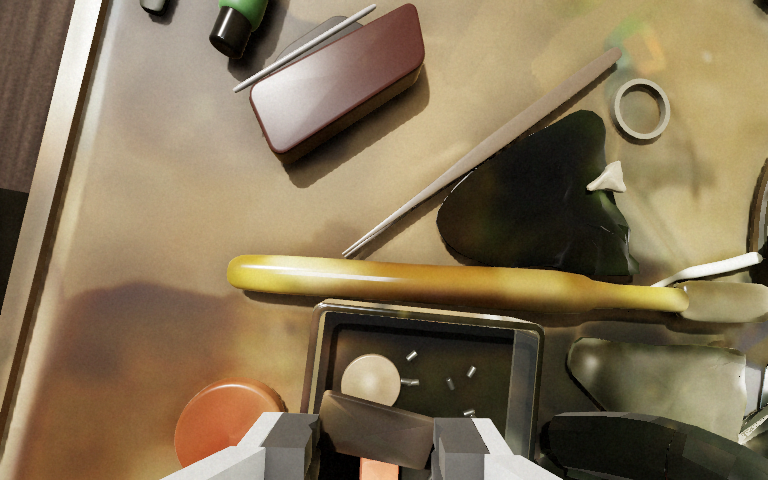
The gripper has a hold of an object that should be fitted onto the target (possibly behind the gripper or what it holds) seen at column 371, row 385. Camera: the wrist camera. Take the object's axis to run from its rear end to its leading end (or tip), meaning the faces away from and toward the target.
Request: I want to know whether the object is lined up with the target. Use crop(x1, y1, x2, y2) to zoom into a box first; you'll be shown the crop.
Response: crop(300, 300, 480, 480)
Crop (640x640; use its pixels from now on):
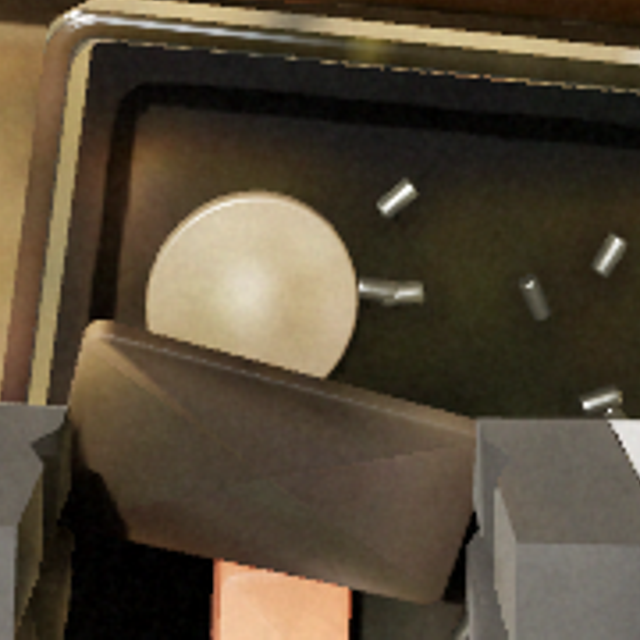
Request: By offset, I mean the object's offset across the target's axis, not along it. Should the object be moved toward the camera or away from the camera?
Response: toward the camera
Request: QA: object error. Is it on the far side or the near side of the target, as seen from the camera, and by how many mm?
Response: Far side, 2.0 mm
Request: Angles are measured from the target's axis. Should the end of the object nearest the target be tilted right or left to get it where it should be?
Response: left
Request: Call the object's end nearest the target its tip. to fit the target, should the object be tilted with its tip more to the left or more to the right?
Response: left
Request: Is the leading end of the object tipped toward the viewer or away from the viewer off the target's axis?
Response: Toward
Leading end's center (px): [271, 453]
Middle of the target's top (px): [253, 304]
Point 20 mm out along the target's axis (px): [269, 422]
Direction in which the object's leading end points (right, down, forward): [0.01, -0.16, 0.99]
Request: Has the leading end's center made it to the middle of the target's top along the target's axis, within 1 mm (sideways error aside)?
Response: No
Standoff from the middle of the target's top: 20.6 mm
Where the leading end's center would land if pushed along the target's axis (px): [254, 326]
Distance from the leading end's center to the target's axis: 2.0 mm
